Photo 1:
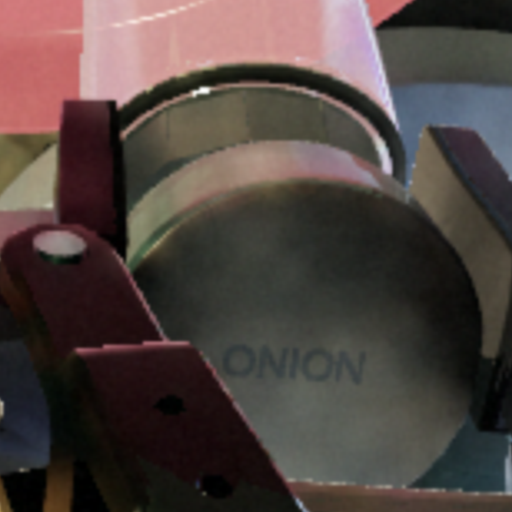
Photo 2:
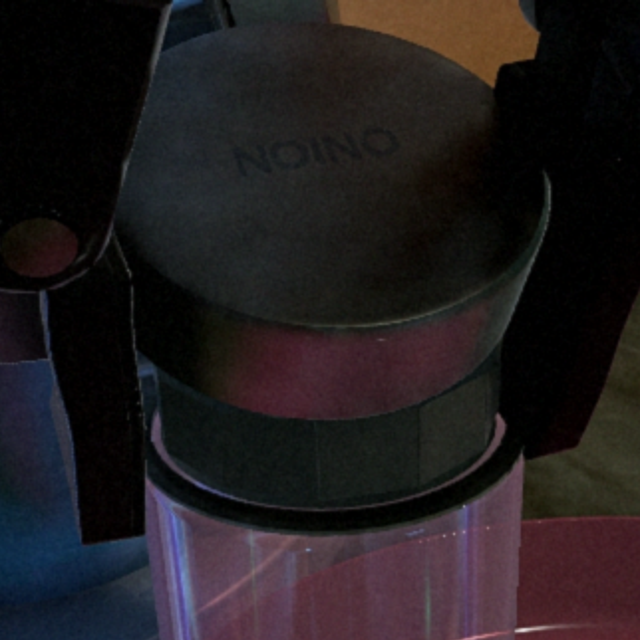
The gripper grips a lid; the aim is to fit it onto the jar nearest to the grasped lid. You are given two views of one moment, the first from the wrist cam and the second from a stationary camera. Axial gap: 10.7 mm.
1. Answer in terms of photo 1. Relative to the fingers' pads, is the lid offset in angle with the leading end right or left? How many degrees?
0°
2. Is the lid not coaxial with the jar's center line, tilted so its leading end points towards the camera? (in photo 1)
no
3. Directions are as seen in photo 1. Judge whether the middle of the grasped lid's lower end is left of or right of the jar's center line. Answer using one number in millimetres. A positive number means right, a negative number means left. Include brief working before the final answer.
Leading end at (272, 311), jar at (248, 246)
Gap along the axis ≈ 10.7 mm
Pushed straight on, it lands at (263, 243)
Its miss has a component of 15.3 px right
Scale that way ≈ 7.94 px/mm
Offset = 15.3 / 7.94 = 1.9 mm
Answer: 1.9
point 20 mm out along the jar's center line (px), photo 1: (264, 380)
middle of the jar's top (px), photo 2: (322, 336)
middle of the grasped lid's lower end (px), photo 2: (303, 248)
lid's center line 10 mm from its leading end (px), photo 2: (314, 175)
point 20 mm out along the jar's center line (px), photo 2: (314, 155)
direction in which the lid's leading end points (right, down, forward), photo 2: [-0.03, 0.62, 0.79]
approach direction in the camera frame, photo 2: [0.09, 0.90, 0.43]
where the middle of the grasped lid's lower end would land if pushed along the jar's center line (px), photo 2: (308, 341)
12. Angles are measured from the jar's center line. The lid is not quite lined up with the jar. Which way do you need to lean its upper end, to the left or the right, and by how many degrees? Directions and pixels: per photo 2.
To the left, 8°
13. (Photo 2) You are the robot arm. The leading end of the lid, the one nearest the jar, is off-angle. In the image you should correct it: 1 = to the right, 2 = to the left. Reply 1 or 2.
1
